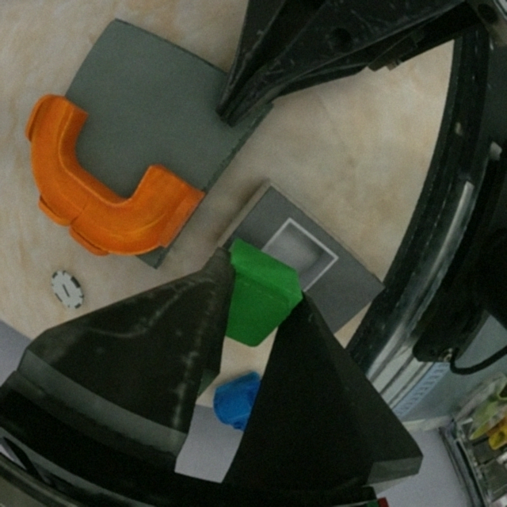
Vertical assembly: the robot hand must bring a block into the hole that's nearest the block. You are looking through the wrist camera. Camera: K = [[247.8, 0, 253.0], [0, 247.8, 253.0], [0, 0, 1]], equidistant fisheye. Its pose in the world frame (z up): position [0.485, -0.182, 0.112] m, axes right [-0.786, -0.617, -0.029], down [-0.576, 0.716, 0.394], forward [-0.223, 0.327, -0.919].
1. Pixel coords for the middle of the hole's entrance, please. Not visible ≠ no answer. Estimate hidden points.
[291, 264]
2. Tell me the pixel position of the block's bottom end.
[248, 280]
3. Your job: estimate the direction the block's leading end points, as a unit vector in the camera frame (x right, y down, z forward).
[0.04, -0.47, 0.88]
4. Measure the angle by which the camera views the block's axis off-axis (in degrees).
34°
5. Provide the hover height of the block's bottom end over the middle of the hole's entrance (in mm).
16.5 mm
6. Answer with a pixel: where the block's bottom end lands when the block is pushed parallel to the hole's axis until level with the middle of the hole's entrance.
[249, 264]
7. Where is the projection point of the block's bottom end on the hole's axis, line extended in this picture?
[295, 280]
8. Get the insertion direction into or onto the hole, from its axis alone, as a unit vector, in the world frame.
[0.00, 0.00, -1.00]
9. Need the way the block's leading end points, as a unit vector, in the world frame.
[0.04, -0.07, -1.00]
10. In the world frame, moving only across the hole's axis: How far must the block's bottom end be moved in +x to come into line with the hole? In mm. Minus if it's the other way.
-16.5
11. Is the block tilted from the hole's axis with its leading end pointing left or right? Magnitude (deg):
Right, 1°
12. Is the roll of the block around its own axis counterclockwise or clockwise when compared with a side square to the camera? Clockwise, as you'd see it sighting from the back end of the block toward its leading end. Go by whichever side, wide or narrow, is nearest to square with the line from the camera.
Clockwise
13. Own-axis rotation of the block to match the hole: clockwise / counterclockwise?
Clockwise
